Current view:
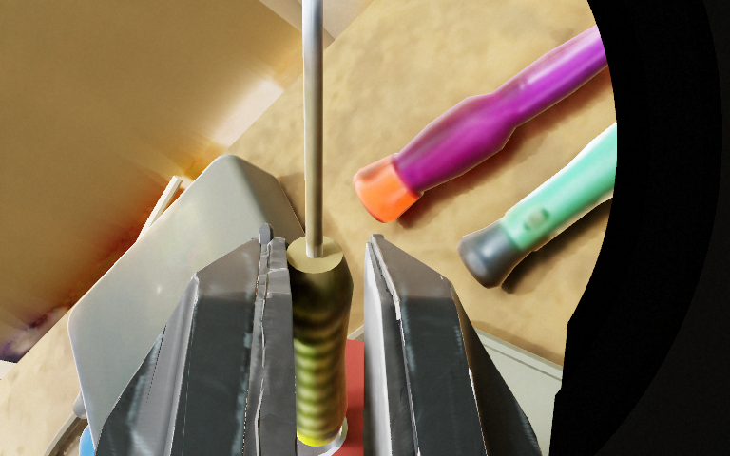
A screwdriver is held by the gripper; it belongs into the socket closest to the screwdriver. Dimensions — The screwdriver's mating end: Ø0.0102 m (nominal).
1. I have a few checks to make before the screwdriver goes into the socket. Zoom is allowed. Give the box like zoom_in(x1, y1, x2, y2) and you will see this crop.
zoom_in(170, 226, 400, 456)
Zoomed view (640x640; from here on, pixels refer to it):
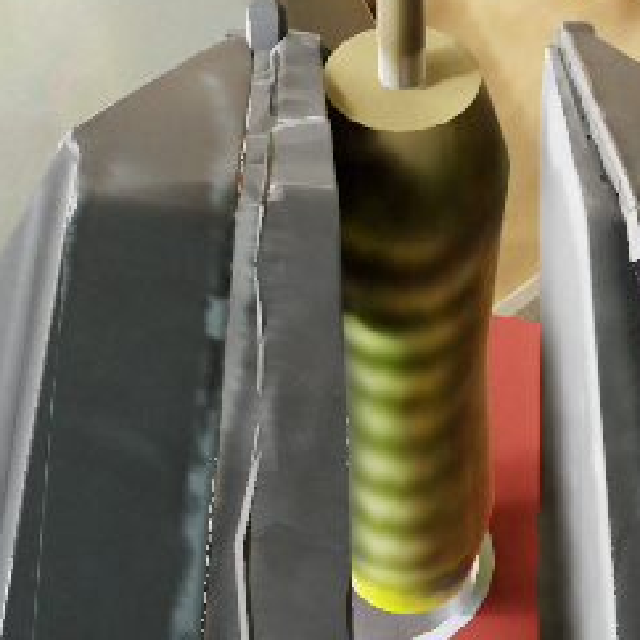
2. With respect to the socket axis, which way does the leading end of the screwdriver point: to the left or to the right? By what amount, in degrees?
left, 1.8°
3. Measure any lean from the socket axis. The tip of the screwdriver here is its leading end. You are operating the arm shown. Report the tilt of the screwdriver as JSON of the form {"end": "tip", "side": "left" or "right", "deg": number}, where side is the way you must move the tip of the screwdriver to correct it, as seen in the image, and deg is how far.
{"end": "tip", "side": "right", "deg": 1.8}
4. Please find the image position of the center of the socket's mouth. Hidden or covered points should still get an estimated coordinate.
(383, 562)
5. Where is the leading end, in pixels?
(409, 558)
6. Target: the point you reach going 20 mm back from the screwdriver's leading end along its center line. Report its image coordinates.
(406, 344)
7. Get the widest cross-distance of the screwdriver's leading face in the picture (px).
137 px
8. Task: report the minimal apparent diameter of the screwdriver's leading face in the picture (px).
114 px
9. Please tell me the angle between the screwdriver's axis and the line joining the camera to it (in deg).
35.6°
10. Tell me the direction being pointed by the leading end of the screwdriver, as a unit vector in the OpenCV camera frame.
[-0.03, 0.76, 0.65]
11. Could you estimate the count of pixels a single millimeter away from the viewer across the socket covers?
13.4
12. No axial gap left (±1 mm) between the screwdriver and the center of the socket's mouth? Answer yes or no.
yes
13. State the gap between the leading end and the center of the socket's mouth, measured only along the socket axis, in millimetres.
0.5 mm
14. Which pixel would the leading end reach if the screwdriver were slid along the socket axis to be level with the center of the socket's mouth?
(409, 562)
